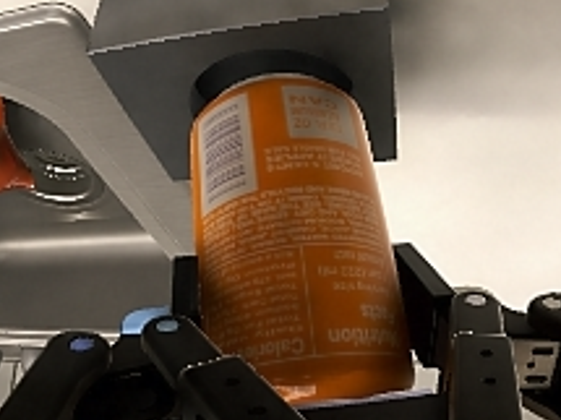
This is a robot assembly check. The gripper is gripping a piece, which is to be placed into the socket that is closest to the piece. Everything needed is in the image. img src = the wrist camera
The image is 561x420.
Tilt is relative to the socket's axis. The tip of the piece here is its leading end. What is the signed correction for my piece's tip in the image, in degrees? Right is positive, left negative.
7°
